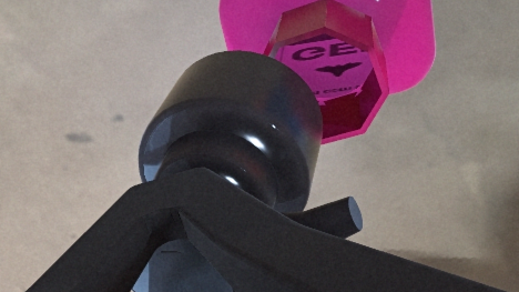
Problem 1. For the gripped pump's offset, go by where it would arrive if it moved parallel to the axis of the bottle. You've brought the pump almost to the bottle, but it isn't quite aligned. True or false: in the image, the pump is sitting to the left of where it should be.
True
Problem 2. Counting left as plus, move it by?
-15.5 mm
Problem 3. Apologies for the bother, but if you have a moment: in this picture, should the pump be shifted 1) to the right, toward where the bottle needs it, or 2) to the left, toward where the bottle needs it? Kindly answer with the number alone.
1
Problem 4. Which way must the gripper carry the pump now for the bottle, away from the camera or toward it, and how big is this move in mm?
Toward the camera, 8.6 mm.
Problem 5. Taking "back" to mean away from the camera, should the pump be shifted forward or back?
forward
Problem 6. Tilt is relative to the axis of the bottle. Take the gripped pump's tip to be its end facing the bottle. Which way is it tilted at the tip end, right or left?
right
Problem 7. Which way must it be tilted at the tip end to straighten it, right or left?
left
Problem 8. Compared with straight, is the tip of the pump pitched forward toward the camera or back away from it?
The tip is pitched forward toward the camera.
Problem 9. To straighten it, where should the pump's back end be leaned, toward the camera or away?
It should be leaned toward the camera.
